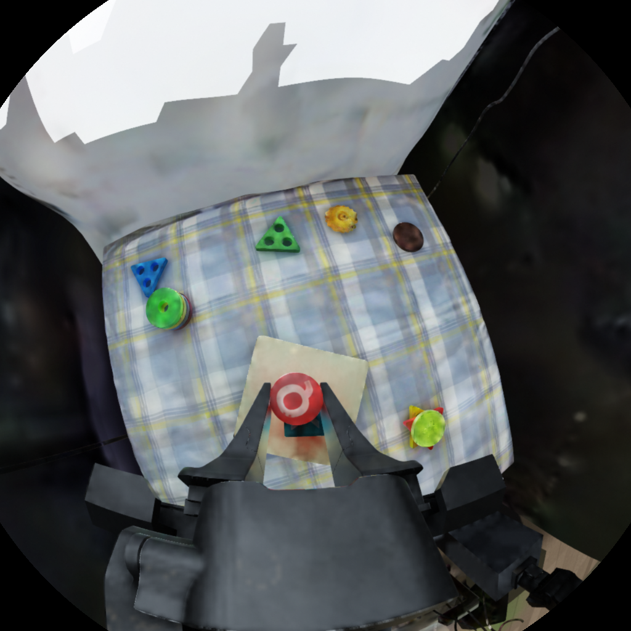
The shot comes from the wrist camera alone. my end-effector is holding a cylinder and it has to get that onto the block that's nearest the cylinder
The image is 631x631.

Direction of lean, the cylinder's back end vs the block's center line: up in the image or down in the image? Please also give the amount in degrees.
0°
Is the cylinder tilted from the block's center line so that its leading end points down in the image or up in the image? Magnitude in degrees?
0°
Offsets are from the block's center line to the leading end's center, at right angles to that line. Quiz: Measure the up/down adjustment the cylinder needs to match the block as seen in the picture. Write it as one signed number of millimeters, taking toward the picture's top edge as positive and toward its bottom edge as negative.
-15.7 mm
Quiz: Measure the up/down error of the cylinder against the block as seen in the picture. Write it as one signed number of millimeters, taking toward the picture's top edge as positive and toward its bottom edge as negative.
+15.7 mm
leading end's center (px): (294, 394)
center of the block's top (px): (305, 416)
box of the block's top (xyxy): [283, 395, 326, 437]
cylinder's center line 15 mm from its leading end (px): (295, 396)
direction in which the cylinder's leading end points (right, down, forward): [-0.11, 0.21, 0.97]
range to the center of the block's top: 18.1 cm
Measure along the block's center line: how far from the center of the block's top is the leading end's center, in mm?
Can't tell exactly when looking along the axis: roughly 0 to 13 mm. A side view would help.
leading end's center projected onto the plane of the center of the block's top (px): (294, 394)
